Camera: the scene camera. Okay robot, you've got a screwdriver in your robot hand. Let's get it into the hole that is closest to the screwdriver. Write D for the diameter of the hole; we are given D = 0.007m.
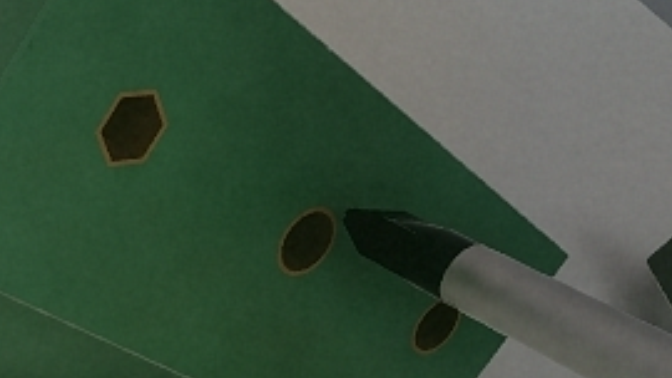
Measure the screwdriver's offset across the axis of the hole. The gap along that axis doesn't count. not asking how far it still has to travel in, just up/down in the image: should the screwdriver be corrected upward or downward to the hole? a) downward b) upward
a
